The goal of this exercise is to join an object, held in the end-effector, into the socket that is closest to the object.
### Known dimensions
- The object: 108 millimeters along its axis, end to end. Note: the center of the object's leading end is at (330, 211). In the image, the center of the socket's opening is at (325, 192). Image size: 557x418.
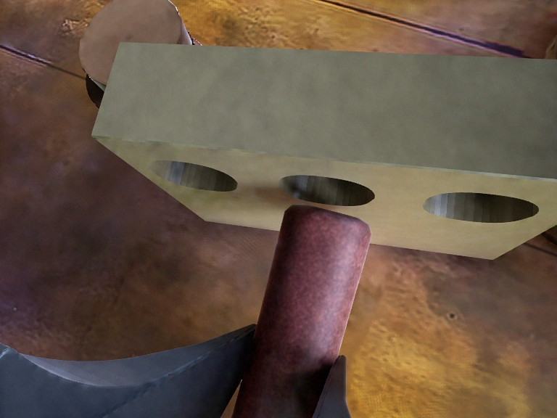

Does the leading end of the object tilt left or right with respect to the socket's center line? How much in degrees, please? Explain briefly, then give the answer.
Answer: Leading end at (330, 211)
50 mm back along its center line: (296, 343)
If it were straight, that would be at (309, 353)
The difference has a component of 15.2 px left
At about 2.87 px/mm, that's 15.2 / 2.87 = 5.3 mm
Its back end leans asin(5.3 / 50) = 6° that way, so its leading end points right
Answer: 6° right
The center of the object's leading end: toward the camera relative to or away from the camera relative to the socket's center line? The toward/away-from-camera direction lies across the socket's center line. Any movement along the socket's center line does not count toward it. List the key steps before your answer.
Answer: Leading end at (330, 211), socket at (325, 192)
Gap along the axis ≈ 5.9 mm
Pushed straight in, it lands at (333, 195)
Its miss has a component of 2.5 px away from the camera
Scale that way ≈ 0.82 px/mm
Offset = 2.5 / 0.82 = 3.0 mm
Answer: Away
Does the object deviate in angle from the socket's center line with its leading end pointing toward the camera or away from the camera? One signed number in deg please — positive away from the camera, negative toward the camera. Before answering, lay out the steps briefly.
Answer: If it were straight, the object would be seen about 75° from end-on
It's seen about 89° from end-on
Its back end leans 89 - 75 = 14° away from the camera, so its leading end points toward the camera
Answer: -14
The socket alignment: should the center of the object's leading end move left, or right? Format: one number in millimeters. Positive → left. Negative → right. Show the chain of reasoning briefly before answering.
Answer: Leading end at (330, 211), socket at (325, 192)
Gap along the axis ≈ 5.9 mm
Pushed straight in, it lands at (333, 195)
Its miss has a component of 7.9 px right
Scale that way ≈ 2.76 px/mm
Offset = 7.9 / 2.76 = 2.9 mm
Answer: +2.9
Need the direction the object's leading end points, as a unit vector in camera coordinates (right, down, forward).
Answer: [0.25, -0.97, -0.01]
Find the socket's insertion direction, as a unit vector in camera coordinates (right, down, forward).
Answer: [0.17, -0.95, 0.25]
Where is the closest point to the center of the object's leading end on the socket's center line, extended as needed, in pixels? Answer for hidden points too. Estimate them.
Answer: (323, 207)
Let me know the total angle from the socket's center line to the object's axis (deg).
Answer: 16
